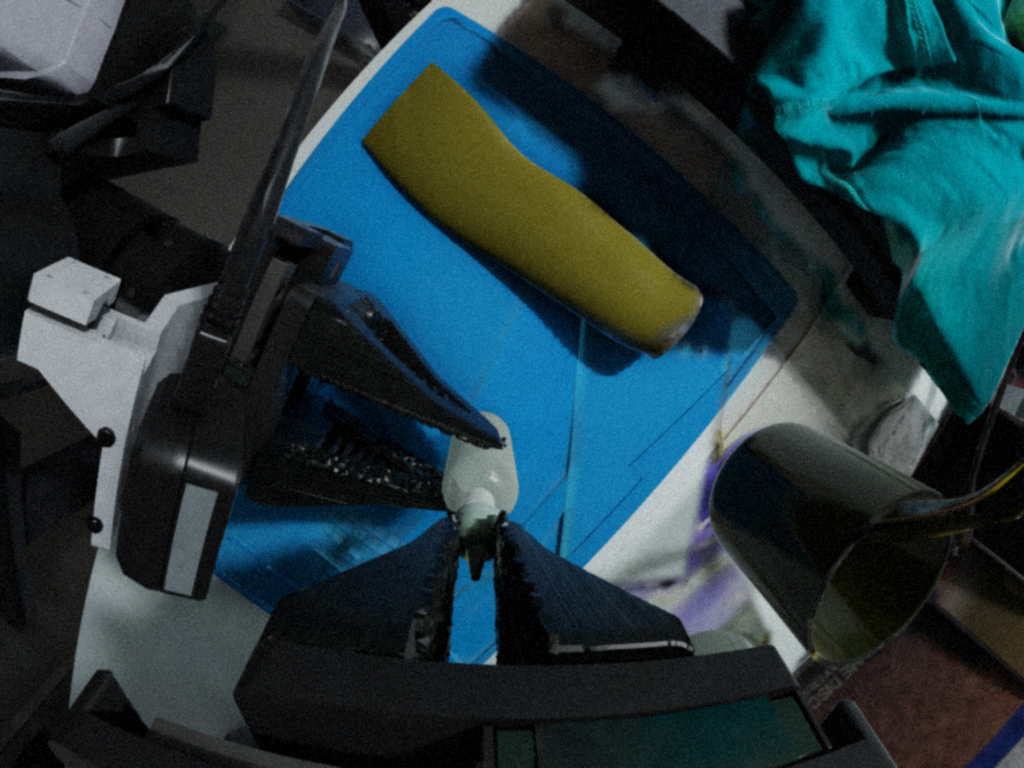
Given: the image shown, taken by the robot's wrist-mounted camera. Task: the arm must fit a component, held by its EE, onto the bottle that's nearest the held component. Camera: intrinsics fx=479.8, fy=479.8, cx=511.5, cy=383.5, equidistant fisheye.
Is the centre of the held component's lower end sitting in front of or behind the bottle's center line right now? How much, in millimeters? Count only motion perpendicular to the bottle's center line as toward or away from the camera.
0.0 mm

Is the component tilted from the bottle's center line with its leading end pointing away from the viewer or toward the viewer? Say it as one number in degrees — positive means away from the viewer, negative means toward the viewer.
-12

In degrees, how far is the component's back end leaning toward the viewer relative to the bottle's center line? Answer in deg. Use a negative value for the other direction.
-12

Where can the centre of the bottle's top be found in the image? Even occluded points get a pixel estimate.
(477, 515)

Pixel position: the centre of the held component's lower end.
(478, 520)

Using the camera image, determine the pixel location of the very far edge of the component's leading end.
(477, 538)

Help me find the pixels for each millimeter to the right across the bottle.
3.2

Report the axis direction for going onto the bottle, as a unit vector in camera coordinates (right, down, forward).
[-0.05, -0.20, 0.98]

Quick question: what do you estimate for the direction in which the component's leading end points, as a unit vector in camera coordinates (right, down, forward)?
[-0.03, -0.41, 0.91]

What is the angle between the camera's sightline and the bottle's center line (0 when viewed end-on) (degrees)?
28°

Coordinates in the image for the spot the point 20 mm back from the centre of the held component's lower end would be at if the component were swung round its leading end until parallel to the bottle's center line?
(476, 555)

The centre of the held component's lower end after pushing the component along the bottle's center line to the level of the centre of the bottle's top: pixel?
(478, 515)
